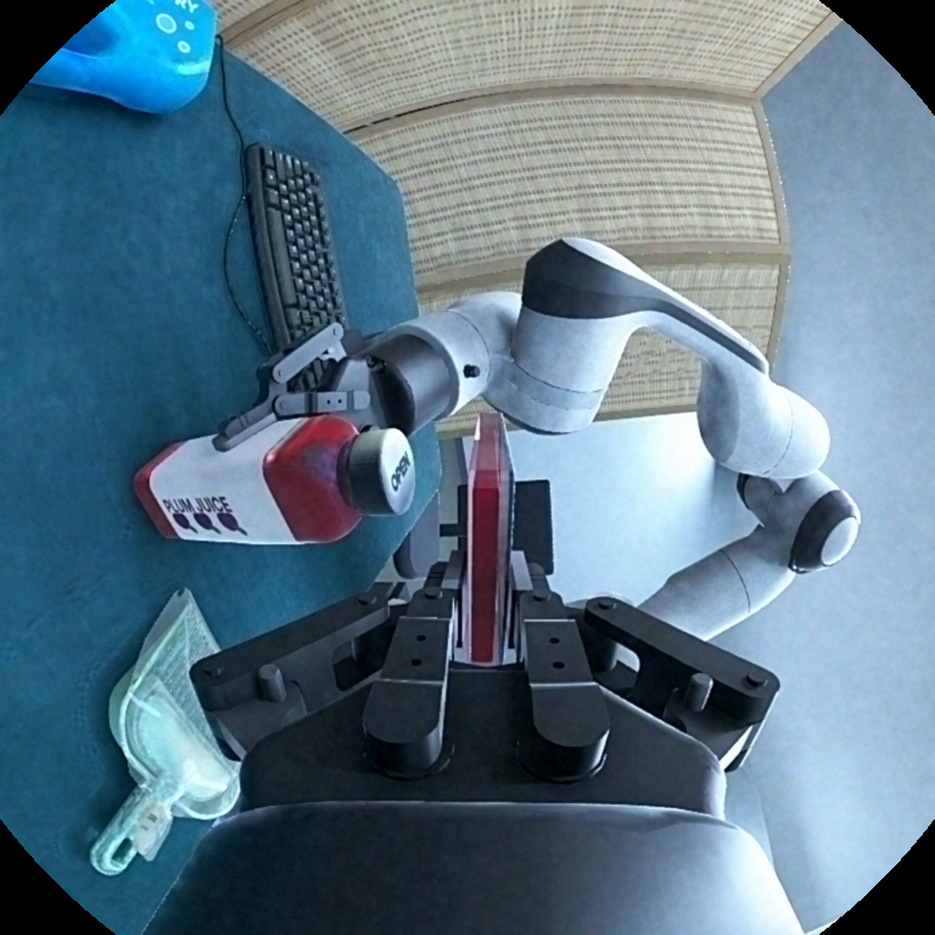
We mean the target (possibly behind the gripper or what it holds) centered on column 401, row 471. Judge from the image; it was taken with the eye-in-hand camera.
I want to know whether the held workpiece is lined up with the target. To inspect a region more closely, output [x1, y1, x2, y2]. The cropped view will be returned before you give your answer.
[210, 310, 640, 740]
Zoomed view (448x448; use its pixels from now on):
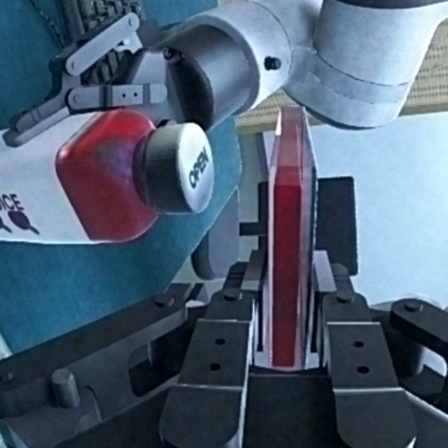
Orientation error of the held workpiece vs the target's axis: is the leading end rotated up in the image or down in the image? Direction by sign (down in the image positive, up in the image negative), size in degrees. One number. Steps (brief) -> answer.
Leading end at (275, 219)
10 mm back along its center line: (297, 219)
If it were straight, that would be at (297, 218)
The difference has a component of 1.7 px down in the image
At about 2.19 px/mm, that's 1.7 / 2.19 = 0.8 mm
Its back end leans asin(0.8 / 10) = 5° that way, so its leading end points up in the image
Answer: -5
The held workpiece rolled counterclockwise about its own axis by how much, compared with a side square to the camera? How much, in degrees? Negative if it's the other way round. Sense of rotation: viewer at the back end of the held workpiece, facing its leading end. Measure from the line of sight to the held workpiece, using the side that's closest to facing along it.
+23
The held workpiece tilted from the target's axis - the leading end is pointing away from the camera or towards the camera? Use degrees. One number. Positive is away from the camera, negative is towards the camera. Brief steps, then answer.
If it were straight, the held workpiece would be seen about 78° from end-on
It's seen about 88° from end-on
Its back end leans 88 - 78 = 10° away from the camera, so its leading end points towards the camera
Answer: -10
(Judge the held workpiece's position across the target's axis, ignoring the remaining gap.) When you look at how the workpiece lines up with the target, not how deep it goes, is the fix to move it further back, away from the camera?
No
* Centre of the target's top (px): (199, 167)
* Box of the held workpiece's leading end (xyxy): [268, 106, 280, 390]
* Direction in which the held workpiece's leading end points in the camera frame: [-1.00, -0.02, 0.05]
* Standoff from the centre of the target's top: 34.9 mm
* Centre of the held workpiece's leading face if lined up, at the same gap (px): (270, 162)
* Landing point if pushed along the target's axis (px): (204, 222)
